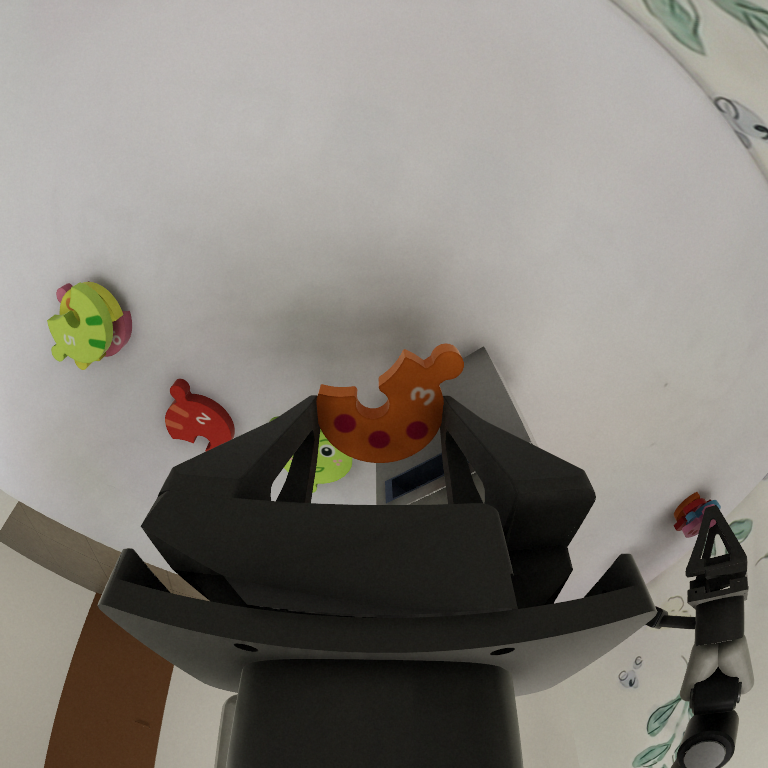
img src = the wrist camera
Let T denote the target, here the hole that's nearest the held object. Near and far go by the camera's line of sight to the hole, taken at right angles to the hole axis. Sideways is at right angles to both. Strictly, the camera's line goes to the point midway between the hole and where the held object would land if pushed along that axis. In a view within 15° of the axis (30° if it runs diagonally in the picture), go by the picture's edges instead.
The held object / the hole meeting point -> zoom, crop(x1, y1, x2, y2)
crop(300, 330, 520, 550)
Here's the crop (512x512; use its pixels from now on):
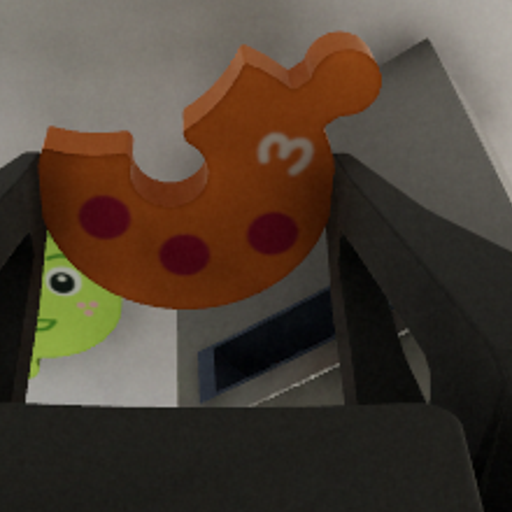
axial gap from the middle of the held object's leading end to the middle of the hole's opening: 16.1 mm
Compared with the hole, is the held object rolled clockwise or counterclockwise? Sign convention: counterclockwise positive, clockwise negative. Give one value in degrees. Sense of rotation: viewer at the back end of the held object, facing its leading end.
4
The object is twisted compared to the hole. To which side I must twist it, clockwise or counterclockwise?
Clockwise
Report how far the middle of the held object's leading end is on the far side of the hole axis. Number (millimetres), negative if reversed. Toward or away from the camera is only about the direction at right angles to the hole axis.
-0.1
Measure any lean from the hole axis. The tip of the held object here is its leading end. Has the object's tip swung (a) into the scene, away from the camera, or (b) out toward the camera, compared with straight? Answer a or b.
b
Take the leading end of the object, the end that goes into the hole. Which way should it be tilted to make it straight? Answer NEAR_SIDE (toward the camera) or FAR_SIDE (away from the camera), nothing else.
FAR_SIDE
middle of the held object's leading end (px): (265, 275)
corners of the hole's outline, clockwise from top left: (213, 348), (410, 246), (423, 289), (215, 392)
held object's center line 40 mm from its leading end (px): (130, 112)
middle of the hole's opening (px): (312, 321)
